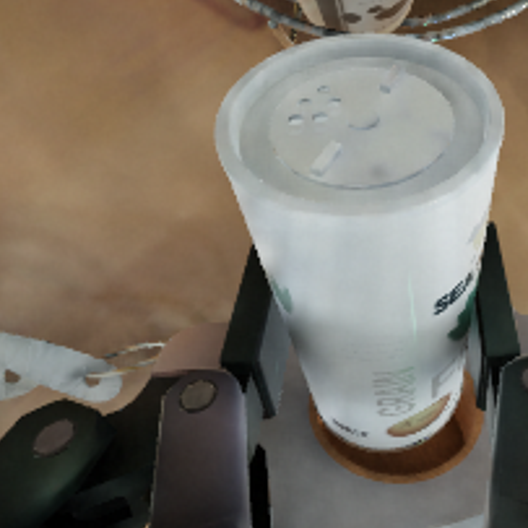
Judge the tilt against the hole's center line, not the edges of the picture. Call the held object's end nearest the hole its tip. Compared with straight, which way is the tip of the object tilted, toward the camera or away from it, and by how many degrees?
Away from the camera, 19°

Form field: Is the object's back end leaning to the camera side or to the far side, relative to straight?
The back end leans 19° to the camera side.

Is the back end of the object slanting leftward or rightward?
It slants leftward.

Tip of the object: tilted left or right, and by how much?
Right by 5°

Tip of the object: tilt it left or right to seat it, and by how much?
Left by 5°

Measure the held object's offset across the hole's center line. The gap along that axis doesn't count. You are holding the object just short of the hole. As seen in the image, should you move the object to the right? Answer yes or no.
Yes

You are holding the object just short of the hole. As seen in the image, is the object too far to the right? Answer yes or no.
No

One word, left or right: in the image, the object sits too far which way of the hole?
left
